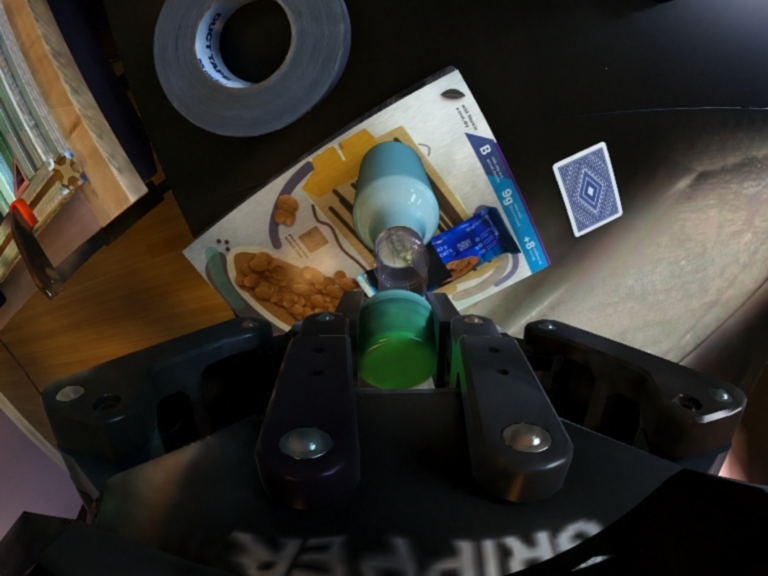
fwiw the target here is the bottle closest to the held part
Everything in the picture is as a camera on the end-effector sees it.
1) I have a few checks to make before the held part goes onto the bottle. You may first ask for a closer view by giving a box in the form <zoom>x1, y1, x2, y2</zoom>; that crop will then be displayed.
<zoom>310, 260, 490, 440</zoom>
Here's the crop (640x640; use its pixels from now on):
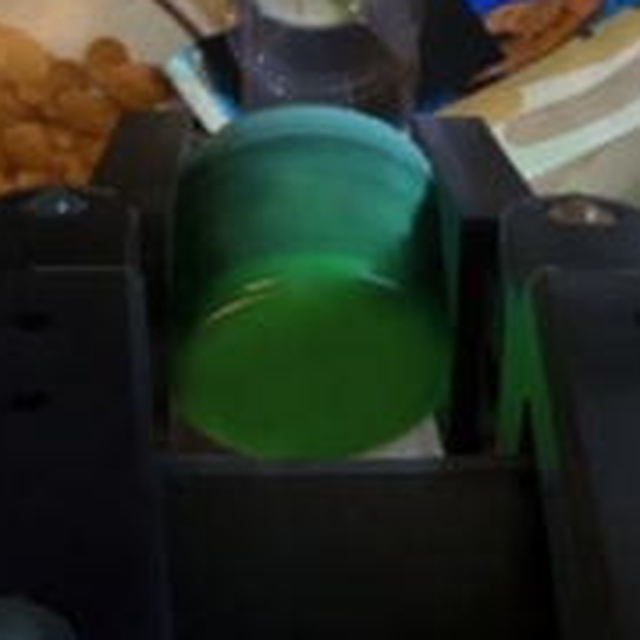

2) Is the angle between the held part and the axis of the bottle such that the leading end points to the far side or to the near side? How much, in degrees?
3° to the near side

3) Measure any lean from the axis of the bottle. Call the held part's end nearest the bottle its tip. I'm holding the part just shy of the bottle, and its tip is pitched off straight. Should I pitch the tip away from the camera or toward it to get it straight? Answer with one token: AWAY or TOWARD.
AWAY

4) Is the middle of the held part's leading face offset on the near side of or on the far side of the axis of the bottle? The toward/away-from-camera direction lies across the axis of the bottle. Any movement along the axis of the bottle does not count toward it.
near side

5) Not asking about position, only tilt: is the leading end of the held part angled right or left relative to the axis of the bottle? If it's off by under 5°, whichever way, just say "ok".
ok

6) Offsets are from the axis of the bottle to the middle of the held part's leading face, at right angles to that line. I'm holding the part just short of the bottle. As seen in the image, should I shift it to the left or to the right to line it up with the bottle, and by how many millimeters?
To the right, 3.3 mm

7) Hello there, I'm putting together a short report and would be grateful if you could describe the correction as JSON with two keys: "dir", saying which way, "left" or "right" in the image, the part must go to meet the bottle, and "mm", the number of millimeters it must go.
{"dir": "right", "mm": 3.3}
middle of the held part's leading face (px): (304, 213)
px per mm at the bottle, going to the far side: 7.5
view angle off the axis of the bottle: 34°
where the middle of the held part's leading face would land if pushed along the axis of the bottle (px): (297, 61)
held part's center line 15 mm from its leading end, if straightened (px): (309, 325)
